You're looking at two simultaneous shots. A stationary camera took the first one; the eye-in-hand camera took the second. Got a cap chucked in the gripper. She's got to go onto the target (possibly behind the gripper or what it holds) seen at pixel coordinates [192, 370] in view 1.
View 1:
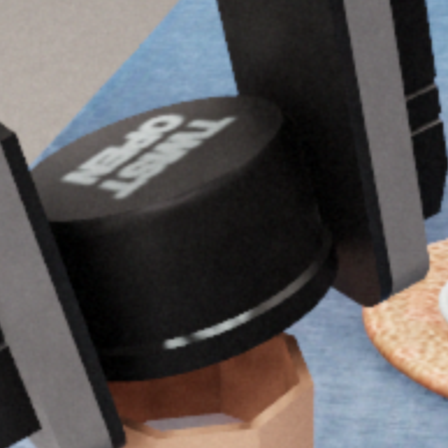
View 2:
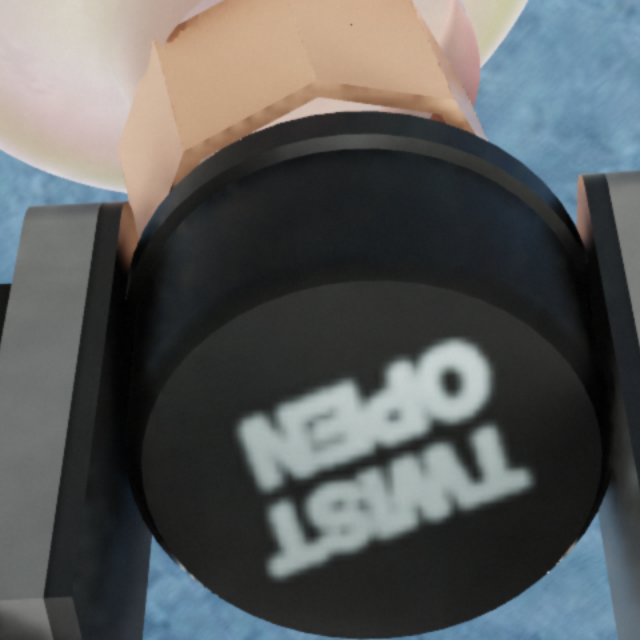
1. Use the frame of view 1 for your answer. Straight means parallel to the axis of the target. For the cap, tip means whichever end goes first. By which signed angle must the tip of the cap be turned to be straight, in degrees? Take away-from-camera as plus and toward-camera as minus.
+3°
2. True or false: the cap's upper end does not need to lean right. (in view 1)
false
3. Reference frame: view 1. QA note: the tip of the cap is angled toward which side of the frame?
Right
